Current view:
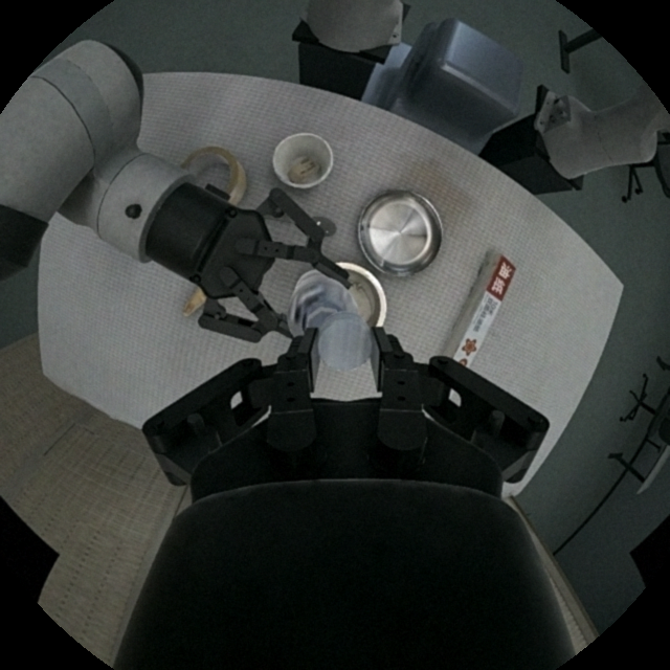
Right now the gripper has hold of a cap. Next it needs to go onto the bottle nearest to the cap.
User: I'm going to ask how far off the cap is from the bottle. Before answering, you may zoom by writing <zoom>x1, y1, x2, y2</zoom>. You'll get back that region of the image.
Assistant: <zoom>290, 280, 400, 390</zoom>
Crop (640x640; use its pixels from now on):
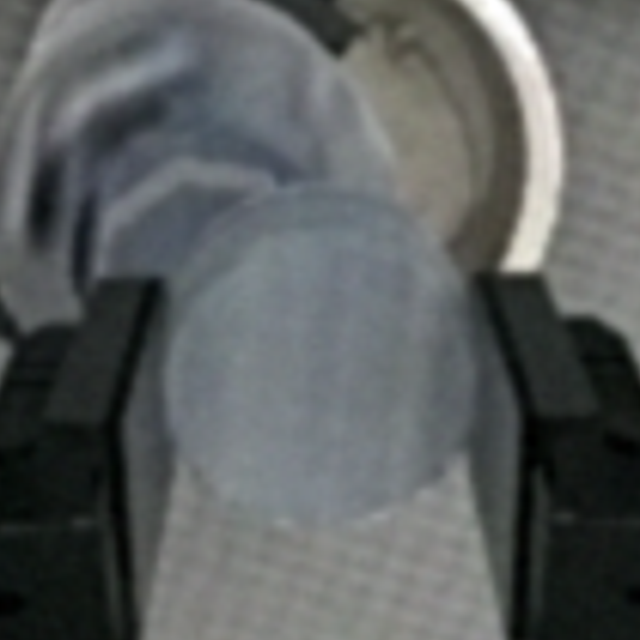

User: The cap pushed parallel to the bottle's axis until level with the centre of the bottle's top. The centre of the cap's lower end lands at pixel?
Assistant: [305, 296]

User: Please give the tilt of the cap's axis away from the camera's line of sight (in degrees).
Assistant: 21

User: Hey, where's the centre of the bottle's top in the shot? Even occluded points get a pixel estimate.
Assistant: [210, 293]

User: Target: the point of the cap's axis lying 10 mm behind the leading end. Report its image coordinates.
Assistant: [319, 364]

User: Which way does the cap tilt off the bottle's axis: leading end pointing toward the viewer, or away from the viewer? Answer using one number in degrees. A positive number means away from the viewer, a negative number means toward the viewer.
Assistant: -2

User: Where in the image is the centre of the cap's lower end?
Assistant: [318, 327]

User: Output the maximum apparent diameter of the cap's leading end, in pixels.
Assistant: 301

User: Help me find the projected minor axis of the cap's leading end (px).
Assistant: 277

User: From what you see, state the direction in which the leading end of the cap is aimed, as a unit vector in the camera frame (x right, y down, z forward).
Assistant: [0.02, -0.36, 0.93]

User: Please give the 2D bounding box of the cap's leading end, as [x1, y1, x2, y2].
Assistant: [168, 183, 468, 461]

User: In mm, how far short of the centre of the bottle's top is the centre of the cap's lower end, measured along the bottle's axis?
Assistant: 11.2 mm

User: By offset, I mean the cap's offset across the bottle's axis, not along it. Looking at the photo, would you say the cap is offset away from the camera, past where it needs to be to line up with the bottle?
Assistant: Yes
